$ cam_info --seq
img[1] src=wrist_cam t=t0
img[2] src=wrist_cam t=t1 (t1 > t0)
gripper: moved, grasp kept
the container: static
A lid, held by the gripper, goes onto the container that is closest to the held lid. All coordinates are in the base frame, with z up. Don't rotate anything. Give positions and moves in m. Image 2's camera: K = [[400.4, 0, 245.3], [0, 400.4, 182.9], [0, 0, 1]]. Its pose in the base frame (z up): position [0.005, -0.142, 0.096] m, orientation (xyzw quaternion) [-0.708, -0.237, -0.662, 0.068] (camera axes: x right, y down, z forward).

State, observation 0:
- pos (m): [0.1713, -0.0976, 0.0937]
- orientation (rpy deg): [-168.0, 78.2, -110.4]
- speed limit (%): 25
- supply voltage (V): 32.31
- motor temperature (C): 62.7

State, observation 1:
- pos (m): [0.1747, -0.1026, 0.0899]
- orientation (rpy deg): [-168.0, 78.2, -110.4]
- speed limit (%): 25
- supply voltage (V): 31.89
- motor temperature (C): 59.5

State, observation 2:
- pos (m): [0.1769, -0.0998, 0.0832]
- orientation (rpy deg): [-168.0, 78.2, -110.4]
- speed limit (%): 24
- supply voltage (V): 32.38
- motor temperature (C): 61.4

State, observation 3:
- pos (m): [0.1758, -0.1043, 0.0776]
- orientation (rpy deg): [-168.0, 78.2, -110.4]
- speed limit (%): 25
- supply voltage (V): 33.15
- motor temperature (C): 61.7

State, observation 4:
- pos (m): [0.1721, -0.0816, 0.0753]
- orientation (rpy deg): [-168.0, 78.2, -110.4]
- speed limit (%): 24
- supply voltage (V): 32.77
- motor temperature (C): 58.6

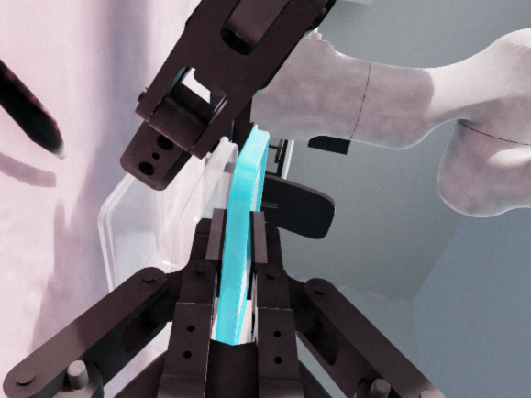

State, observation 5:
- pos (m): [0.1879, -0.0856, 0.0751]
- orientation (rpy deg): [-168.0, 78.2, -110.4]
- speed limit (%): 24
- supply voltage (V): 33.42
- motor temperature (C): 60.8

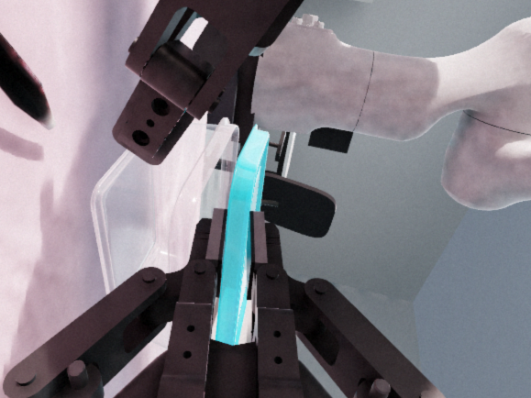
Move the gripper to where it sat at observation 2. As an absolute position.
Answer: [0.1769, -0.0998, 0.0832]
